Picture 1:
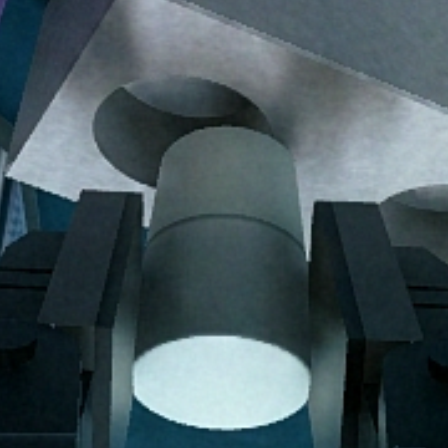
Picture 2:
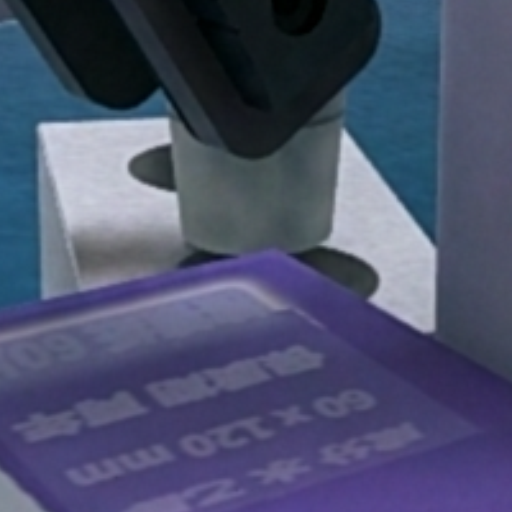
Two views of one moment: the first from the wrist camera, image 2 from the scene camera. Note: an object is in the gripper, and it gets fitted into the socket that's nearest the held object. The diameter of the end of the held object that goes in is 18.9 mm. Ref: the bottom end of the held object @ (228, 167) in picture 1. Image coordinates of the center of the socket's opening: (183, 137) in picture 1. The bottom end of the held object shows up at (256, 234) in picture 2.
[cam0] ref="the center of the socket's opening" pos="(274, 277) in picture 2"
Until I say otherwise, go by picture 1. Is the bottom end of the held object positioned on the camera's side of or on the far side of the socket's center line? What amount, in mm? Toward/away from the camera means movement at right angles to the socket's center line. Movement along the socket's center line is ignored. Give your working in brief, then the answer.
Picture 1: leading end at (228, 167), socket at (183, 137)
Picture 2: leading end at (256, 234), socket at (274, 277)
Let g be the gap along the axis, d the offset away from picture 1's camera, and s the offset to the right in picture 1
s ≈ 6.0 mm
In picture 1 it looks 2.9 mm out along the axis: 0.77 g + 0.64 d - 0.01 s = 2.9
In picture 2 it looks -2.1 mm across the axis (right is positive): 0.84 d - 0.54 s = -2.1
Solving: g = 2.7 mm, d = 1.4 mm
So: 1.4 mm to the far side
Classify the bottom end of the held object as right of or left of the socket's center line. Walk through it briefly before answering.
Leading end at (228, 167), socket at (183, 137)
Gap along the axis ≈ 2.8 mm
Pushed straight in, it lands at (230, 150)
Its miss has a component of 48.4 px right
Scale that way ≈ 8.0 px/mm
Offset = 48.4 / 8.0 = 6.0 mm
So: right
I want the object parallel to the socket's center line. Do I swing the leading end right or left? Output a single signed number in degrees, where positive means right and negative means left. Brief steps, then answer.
Leading end at (228, 167)
30 mm back along its center line: (220, 385)
If it were straight, that would be at (205, 382)
The difference has a component of 16.0 px right
At about 9.21 px/mm, that's 16.0 / 9.21 = 1.7 mm
Its rear end leans asin(1.7 / 30) = 3° that way, so its leading end points left
So: 3
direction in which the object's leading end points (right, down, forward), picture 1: [0.04, -0.72, 0.69]
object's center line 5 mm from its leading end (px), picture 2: (256, 190)
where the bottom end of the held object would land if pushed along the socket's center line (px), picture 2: (256, 257)
